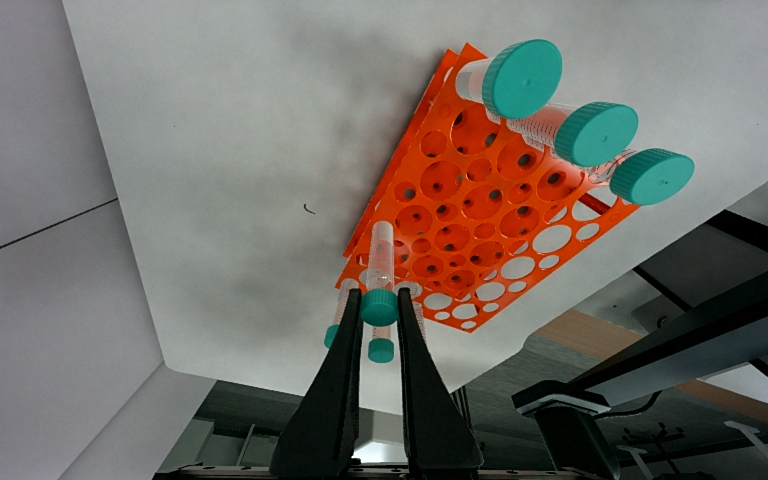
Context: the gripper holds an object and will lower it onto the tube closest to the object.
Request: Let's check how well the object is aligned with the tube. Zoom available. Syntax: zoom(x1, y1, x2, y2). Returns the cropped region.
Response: zoom(330, 250, 430, 350)
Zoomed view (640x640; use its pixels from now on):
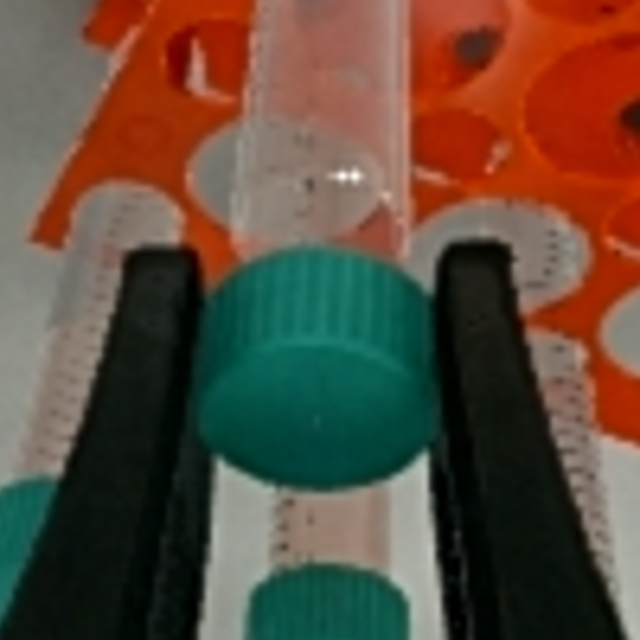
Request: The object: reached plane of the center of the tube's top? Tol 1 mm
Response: No
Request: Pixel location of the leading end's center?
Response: (321, 324)
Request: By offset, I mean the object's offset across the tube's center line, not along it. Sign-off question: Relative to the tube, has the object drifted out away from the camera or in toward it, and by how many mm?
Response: Out away from the camera, 6 mm
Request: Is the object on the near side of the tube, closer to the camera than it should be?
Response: No
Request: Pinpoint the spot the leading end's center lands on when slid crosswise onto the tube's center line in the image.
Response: (317, 282)
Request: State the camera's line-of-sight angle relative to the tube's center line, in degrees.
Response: 48
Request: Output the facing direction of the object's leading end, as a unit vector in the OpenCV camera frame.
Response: [0.03, -0.59, 0.81]
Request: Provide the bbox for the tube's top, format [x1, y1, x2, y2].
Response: [230, 170, 411, 293]
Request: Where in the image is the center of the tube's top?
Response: (320, 234)
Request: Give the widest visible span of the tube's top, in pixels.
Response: 181
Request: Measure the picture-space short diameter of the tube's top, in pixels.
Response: 123
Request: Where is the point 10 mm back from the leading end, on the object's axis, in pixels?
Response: (315, 418)
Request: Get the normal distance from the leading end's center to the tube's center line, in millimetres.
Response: 6
